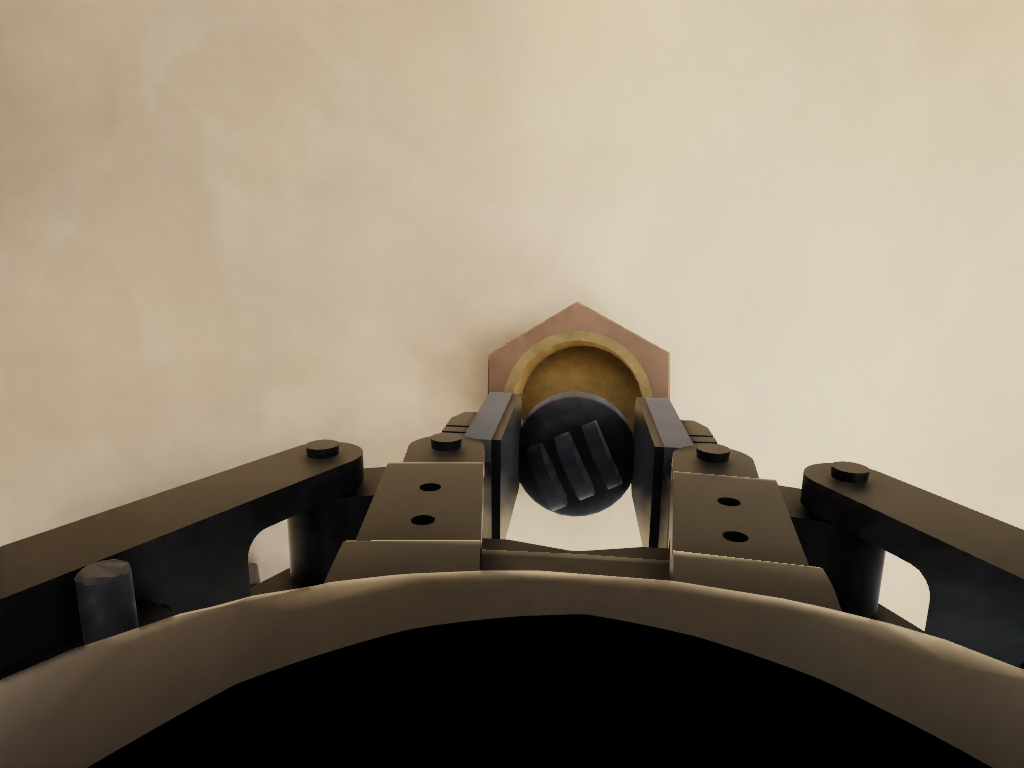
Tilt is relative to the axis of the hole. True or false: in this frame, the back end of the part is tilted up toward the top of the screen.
False
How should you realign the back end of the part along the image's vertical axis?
Tilt it up
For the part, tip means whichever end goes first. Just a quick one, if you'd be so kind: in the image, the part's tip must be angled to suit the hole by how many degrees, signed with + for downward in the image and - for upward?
+12°
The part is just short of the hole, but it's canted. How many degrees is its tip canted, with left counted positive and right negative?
+5°
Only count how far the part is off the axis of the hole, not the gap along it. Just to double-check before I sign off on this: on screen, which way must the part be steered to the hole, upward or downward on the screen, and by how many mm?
Upward, 9.8 mm
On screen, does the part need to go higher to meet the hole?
Yes
